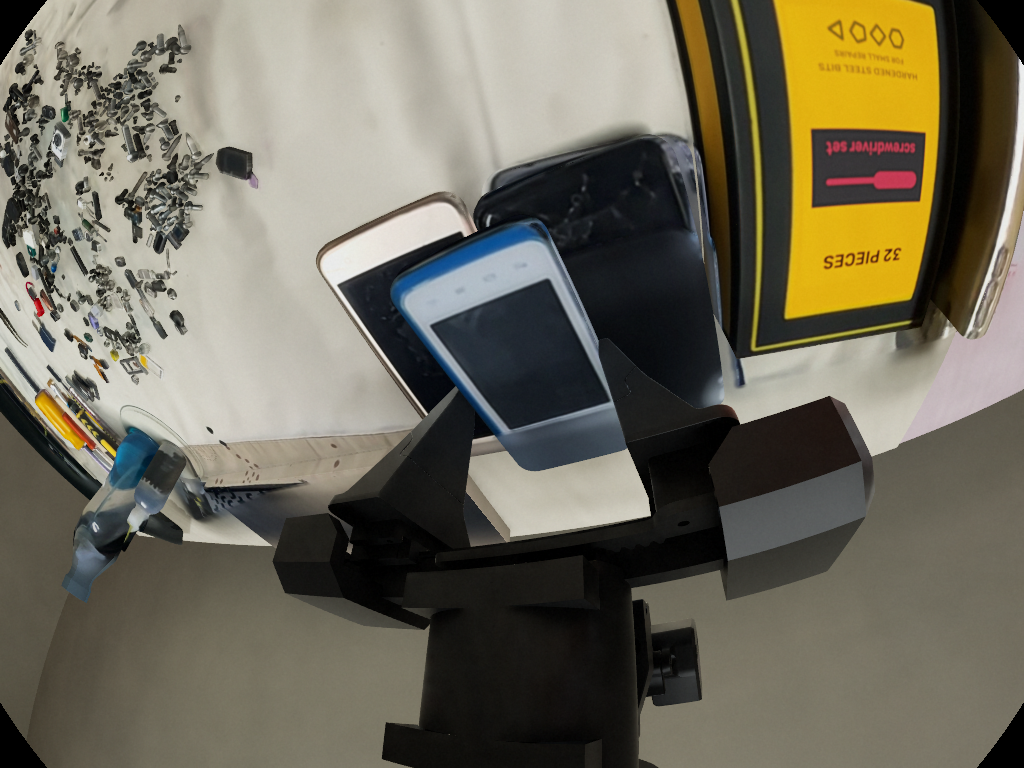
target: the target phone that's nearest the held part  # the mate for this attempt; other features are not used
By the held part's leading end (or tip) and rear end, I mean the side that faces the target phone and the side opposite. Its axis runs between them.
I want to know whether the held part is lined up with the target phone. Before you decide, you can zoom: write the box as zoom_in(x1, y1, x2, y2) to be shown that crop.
zoom_in(150, 0, 780, 630)
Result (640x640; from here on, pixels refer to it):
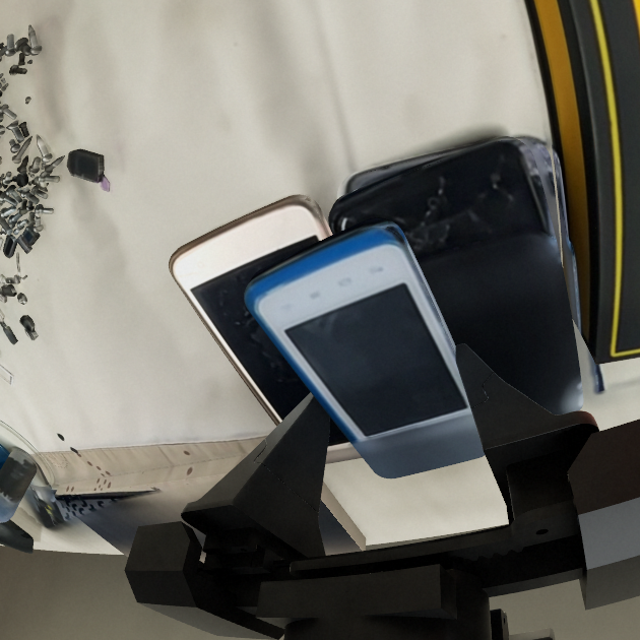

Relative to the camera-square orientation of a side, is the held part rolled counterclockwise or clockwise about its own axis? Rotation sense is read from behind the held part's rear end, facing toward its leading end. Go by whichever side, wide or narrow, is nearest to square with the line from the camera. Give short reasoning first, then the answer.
Across its leading end, its midline runs from (323, 389) to (456, 345)
Square to the camera, that would run from (313, 365) to (459, 371)
So it's rolled about 26° counterclockwise
=> counterclockwise

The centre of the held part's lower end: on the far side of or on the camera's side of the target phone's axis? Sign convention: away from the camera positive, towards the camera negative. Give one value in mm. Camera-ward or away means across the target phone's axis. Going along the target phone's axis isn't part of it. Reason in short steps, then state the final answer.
Leading end at (386, 368), target phone at (483, 328)
Gap along the axis ≈ 6.1 mm
Pushed straight on, it lands at (386, 359)
Its miss has a component of 23.2 px away from the camera
Scale that way ≈ 1.91 px/mm
Offset = 23.2 / 1.91 = 12.1 mm
=> 12.1

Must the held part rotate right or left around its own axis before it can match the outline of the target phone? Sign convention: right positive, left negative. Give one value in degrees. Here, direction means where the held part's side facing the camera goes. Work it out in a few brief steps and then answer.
Across its leading end, its midline runs from (323, 389) to (456, 345)
Matched to the target phone, that would run from (322, 388) to (456, 346)
So it's rolled about 1° left
=> 1

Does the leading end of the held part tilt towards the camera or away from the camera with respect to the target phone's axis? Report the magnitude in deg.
0 degrees

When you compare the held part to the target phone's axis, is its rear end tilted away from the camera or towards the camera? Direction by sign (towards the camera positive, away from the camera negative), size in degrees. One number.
0

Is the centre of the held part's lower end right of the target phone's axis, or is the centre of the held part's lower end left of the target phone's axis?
left

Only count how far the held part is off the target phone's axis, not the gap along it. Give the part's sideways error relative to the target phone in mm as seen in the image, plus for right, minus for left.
-41.3 mm

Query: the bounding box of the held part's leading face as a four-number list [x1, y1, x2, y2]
[241, 207, 493, 466]

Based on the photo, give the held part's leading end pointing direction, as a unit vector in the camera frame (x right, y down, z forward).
[0.06, -0.69, 0.72]

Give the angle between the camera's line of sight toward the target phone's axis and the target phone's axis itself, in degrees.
36

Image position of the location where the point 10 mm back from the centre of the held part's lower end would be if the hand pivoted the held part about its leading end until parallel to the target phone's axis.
(385, 384)
